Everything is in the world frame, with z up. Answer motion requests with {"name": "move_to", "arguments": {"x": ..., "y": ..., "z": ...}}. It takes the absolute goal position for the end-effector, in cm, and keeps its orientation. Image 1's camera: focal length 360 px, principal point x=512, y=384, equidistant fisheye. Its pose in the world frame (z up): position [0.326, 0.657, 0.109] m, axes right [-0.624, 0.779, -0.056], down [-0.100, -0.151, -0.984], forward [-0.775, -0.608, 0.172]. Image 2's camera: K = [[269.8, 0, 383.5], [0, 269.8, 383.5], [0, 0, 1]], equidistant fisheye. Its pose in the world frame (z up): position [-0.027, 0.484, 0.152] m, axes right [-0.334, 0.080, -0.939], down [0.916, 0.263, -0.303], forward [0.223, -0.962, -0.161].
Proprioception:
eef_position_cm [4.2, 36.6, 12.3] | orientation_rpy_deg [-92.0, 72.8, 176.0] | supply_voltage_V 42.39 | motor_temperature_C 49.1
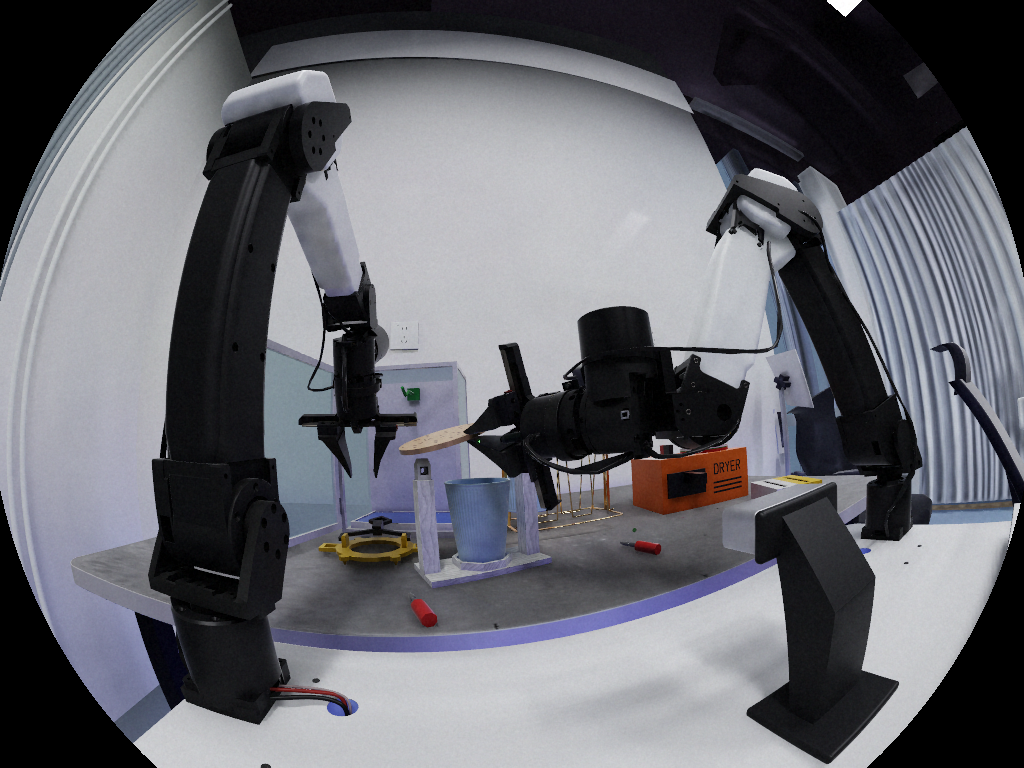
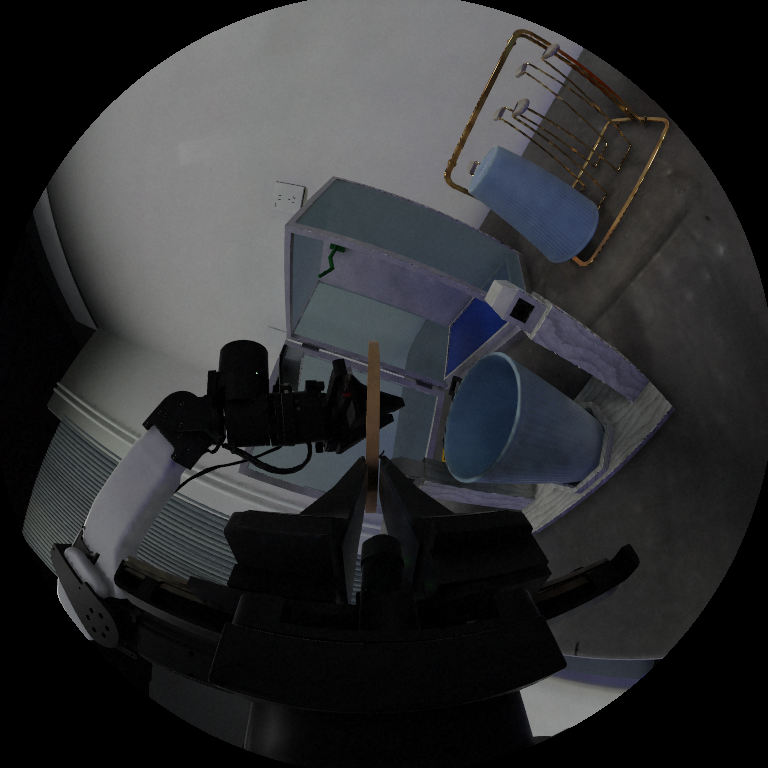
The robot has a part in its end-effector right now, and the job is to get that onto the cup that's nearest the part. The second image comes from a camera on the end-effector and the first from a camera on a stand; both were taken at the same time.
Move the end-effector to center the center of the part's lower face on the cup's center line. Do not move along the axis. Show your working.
Now at [4.2, 36.6, 12.3]
Move by [-3.3, 2.1, 0.0]
x: 4.2 - 3.3 = 0.9
y: 36.6 + 2.1 = 38.7
z: 12.3 + 0.0 = 12.3
So: {"name": "move_to", "arguments": {"x": 0.9, "y": 38.7, "z": 12.3}}
